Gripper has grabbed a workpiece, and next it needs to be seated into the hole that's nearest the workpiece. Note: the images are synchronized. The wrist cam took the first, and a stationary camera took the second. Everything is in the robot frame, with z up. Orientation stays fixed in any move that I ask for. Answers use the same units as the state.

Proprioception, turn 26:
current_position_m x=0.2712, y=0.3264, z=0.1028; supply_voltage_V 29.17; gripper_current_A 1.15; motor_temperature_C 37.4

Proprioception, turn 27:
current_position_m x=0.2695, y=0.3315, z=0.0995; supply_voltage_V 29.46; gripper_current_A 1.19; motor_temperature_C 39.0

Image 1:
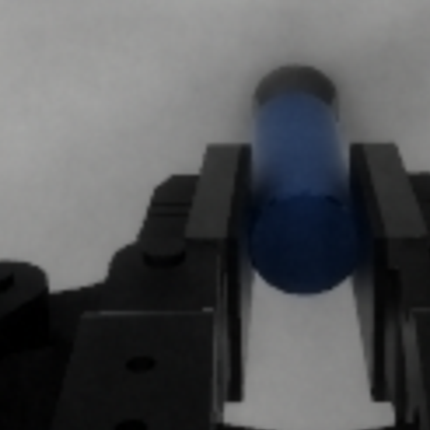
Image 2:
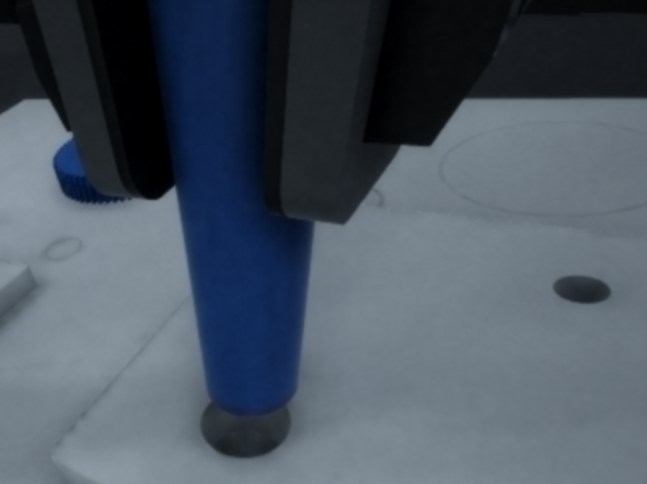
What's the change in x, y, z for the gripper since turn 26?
x=-0.0017, y=0.0051, z=-0.0033
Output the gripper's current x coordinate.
0.2695
